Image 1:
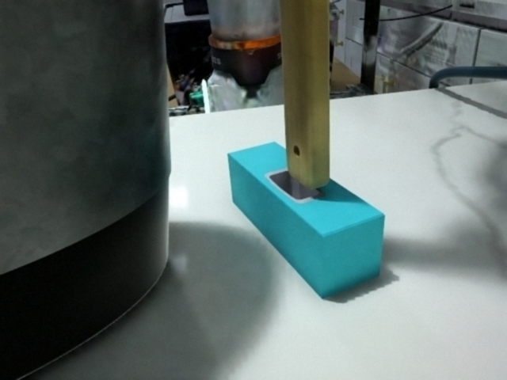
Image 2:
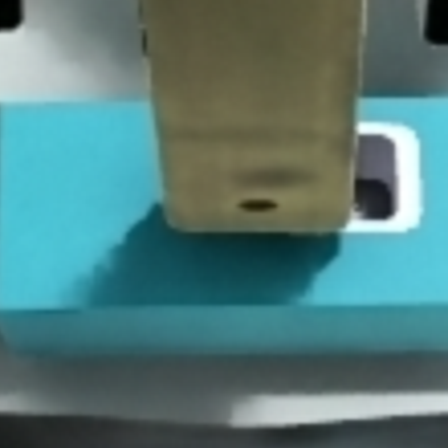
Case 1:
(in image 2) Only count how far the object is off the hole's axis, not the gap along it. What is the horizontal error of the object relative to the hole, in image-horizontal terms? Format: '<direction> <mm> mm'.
left 4.5 mm

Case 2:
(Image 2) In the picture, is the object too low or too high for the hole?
It's too low in the picture.
